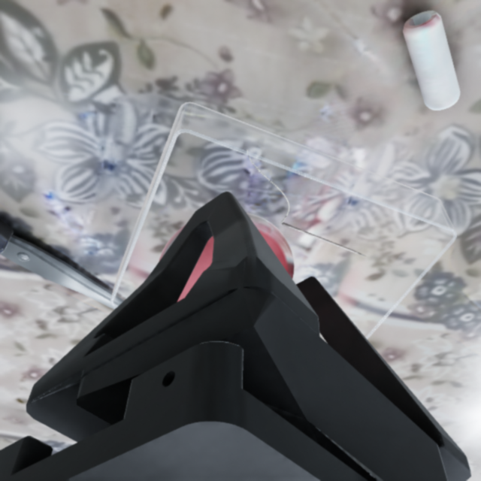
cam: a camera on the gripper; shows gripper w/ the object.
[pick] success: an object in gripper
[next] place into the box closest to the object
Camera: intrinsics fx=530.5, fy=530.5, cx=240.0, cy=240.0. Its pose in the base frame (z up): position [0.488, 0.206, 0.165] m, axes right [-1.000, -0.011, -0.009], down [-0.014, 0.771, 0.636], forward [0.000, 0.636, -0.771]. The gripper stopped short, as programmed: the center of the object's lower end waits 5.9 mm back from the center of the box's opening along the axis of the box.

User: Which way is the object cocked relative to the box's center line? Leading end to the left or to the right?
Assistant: Left
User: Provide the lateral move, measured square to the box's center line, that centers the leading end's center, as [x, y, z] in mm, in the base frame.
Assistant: [-17.6, 6.9, 0.0]
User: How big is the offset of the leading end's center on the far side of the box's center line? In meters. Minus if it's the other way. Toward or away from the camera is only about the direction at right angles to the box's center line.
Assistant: -0.0074
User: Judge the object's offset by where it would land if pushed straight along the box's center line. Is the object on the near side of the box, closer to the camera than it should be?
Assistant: Yes
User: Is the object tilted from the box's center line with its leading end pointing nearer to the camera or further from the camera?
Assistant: Further
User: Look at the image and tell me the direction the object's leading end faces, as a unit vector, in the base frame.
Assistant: [0.16, 0.12, -0.98]
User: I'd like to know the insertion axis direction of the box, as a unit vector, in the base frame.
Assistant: [0.00, 0.00, -1.00]
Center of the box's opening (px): (273, 272)
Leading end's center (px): (225, 268)
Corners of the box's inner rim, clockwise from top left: (179, 129), (458, 234), (338, 369), (110, 305)
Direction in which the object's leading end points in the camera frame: [-0.16, -0.53, 0.83]
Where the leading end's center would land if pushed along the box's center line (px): (226, 257)
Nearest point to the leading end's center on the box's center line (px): (274, 283)
